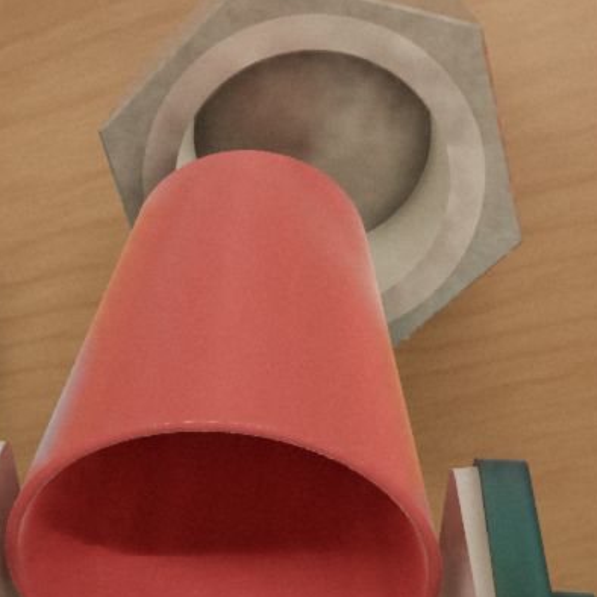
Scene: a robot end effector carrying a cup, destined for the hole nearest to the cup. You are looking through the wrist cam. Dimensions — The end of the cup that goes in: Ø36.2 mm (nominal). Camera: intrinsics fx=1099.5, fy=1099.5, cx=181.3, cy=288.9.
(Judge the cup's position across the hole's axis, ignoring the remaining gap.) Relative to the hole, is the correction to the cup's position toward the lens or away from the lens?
Toward the lens

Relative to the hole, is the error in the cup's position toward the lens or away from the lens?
Away from the lens

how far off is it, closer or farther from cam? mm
farther, 6 mm

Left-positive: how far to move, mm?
-8 mm

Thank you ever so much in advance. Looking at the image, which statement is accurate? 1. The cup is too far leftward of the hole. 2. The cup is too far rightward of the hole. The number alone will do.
1

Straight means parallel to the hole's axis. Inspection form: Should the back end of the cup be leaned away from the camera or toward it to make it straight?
The back end should be leaned 15.0° toward the camera.
